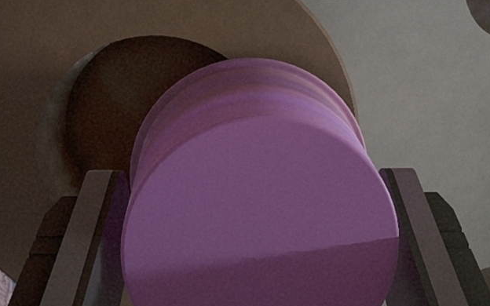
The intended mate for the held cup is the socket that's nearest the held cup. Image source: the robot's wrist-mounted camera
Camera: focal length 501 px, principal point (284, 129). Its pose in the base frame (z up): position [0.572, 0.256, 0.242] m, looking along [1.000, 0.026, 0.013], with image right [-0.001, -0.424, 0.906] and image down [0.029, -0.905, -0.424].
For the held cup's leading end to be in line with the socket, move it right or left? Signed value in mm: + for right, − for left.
-26.4
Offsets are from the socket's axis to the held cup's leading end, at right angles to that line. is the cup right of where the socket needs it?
yes
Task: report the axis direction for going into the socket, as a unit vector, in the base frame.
[0.95, 0.31, 0.00]
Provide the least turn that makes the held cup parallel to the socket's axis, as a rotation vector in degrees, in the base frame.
[0, 0, 5]
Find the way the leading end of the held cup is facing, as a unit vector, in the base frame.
[0.97, 0.23, -0.01]
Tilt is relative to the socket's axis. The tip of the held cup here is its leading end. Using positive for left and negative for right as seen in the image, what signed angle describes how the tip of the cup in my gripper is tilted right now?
-2.0°
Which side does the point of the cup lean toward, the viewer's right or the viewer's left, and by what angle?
The viewer's right, 2.0°
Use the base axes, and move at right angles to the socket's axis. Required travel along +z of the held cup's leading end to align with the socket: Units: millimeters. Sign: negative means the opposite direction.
-21.6
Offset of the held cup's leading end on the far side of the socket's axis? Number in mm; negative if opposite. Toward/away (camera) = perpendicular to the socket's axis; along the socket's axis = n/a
3.2
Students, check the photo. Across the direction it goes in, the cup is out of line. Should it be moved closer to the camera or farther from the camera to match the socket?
Closer
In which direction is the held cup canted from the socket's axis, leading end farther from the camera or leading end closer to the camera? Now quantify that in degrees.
4.6° farther
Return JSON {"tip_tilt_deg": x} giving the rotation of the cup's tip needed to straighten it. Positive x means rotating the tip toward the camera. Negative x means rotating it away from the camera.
{"tip_tilt_deg": 4.6}
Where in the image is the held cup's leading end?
(251, 175)
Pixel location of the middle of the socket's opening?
(160, 154)
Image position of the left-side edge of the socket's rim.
(36, 148)
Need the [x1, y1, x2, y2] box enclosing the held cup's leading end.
[131, 58, 365, 284]
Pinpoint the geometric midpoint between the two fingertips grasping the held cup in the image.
(254, 205)
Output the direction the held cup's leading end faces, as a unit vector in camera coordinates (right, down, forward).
[-0.11, -0.18, 0.98]
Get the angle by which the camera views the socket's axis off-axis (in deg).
18.5
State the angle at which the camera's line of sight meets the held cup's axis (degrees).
15.6
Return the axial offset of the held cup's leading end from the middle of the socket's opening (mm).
6.7
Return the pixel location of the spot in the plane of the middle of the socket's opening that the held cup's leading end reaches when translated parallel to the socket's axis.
(250, 168)
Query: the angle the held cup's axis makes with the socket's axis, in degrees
5.0
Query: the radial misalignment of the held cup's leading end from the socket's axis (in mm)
26.6
